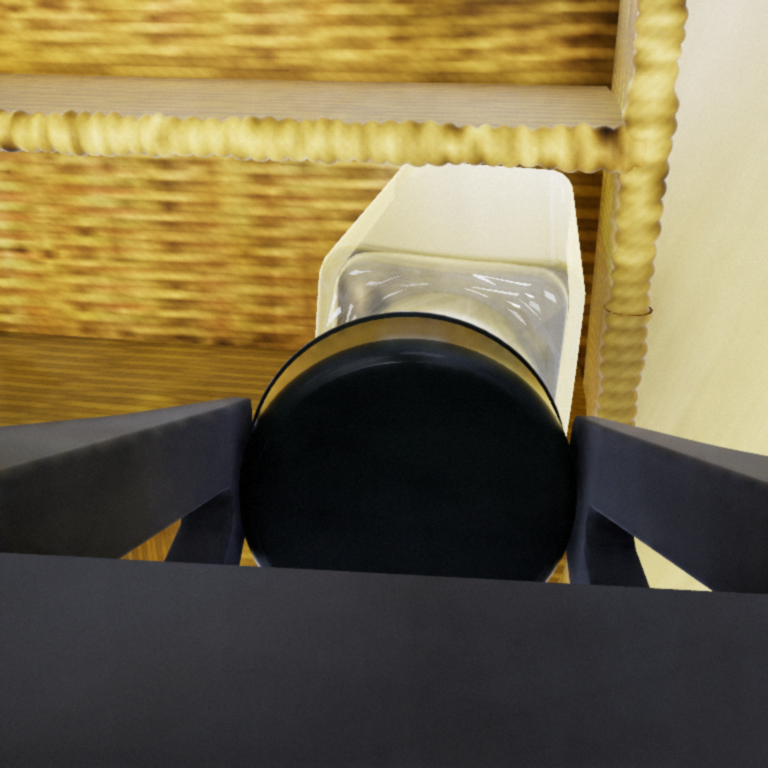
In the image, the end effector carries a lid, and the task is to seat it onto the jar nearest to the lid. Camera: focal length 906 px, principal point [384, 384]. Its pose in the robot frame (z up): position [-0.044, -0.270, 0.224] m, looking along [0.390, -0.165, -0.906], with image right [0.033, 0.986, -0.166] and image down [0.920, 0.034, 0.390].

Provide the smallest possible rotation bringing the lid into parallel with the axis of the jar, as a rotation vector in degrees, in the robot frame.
[9, 4, 0]
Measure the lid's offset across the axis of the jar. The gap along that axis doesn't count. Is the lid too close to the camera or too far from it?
Too far
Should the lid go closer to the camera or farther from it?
Closer
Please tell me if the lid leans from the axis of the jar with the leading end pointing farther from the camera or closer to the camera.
farther
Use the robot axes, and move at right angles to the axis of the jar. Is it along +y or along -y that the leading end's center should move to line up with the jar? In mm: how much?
+y, 2.1 mm
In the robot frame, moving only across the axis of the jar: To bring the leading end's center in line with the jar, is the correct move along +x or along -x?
-x
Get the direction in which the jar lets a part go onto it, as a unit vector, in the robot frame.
[0.00, 0.00, -1.00]
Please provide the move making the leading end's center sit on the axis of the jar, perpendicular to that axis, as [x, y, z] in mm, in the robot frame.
[-1.8, 2.1, 0.0]
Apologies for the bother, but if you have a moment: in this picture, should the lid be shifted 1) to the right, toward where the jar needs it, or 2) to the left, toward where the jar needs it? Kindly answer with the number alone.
1
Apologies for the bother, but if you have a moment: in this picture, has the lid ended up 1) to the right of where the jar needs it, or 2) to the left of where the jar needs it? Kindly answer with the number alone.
2
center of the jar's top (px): [425, 437]
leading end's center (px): [406, 463]
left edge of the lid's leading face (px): [251, 426]
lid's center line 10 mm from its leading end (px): [407, 496]
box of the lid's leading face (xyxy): [248, 311, 565, 599]
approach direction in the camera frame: [0.17, -0.39, 0.91]
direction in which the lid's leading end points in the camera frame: [0.01, -0.33, 0.94]
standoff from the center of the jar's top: 4.8 mm
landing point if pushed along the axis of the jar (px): [411, 447]
